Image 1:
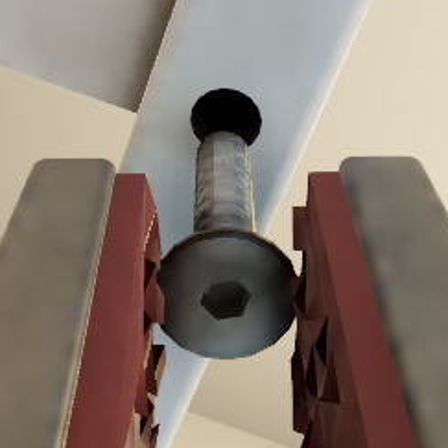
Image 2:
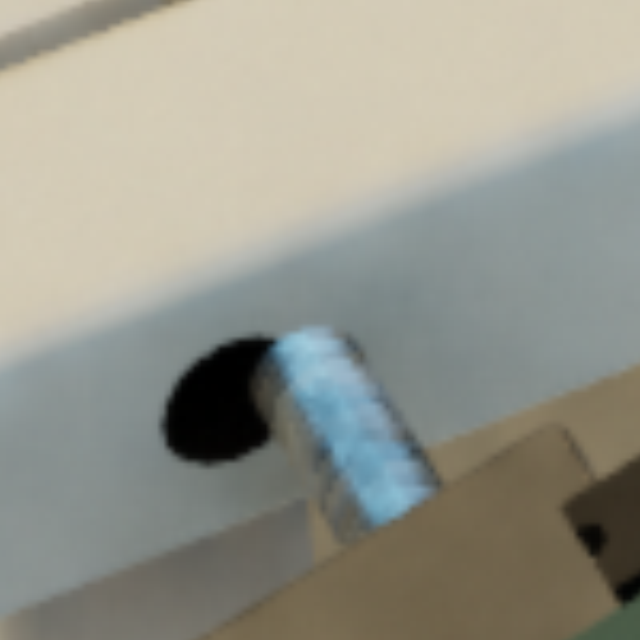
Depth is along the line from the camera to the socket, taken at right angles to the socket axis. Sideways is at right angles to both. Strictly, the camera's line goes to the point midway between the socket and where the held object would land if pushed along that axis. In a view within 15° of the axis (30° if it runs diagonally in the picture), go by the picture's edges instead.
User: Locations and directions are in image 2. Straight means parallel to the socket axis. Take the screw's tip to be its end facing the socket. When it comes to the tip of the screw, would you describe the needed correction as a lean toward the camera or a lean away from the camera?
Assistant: Toward
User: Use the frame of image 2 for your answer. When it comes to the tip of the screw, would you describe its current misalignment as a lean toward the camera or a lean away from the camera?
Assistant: Away
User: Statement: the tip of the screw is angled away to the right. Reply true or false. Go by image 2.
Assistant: true
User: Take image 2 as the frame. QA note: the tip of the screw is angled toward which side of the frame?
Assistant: Right
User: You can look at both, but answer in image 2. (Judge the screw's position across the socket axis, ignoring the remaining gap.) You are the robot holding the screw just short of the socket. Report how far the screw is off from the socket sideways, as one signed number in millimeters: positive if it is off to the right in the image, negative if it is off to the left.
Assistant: +3.0 mm
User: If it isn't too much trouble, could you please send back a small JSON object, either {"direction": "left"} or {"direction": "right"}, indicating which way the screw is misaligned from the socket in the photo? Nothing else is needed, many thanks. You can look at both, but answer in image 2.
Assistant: {"direction": "right"}
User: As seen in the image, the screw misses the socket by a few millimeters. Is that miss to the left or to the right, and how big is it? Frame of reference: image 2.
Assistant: To the right, 3.0 mm
